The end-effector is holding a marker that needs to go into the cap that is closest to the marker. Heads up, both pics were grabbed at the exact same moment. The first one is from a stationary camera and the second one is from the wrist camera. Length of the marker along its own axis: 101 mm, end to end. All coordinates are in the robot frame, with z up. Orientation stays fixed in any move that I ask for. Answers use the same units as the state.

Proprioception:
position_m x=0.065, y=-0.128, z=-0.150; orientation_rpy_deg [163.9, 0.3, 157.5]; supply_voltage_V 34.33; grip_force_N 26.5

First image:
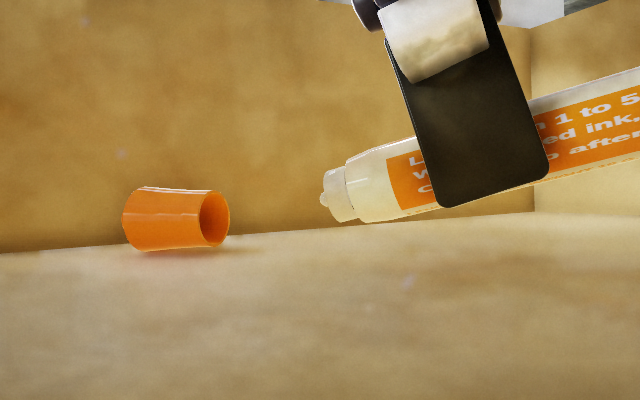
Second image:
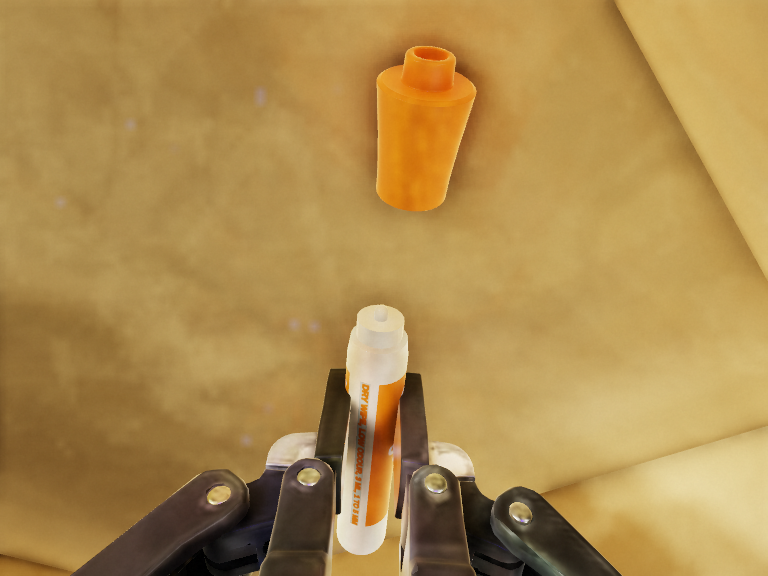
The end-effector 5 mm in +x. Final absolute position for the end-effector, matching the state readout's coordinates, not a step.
x=0.070, y=-0.128, z=-0.150
